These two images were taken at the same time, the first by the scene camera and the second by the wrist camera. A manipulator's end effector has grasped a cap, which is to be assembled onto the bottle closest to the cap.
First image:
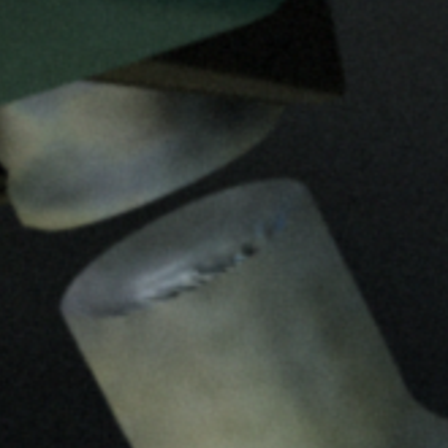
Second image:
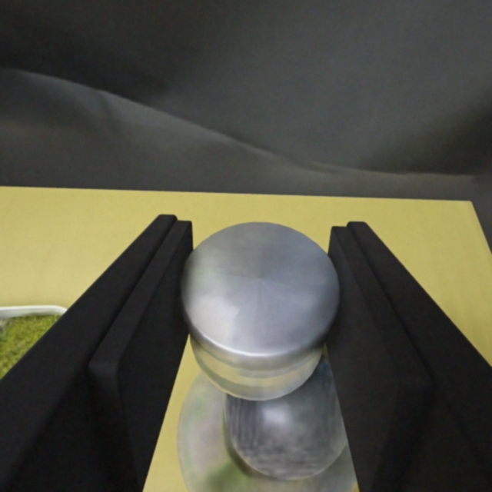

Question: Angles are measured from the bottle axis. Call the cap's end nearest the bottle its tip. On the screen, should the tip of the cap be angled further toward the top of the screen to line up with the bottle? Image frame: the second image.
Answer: Yes
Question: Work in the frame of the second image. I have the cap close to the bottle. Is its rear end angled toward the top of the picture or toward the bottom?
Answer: Top
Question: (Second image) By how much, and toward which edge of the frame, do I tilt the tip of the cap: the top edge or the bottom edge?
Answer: 7° toward the top edge
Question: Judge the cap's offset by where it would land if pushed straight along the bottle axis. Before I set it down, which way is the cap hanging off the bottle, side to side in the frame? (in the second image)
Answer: Left
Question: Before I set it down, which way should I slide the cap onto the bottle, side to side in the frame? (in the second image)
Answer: Right
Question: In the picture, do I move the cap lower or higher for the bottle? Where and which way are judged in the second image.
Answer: Move it lower in the picture.
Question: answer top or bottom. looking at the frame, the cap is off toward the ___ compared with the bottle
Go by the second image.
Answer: top
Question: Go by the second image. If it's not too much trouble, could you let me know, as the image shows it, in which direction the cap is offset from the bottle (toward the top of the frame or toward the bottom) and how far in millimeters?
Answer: Toward the top of the frame, 14 mm
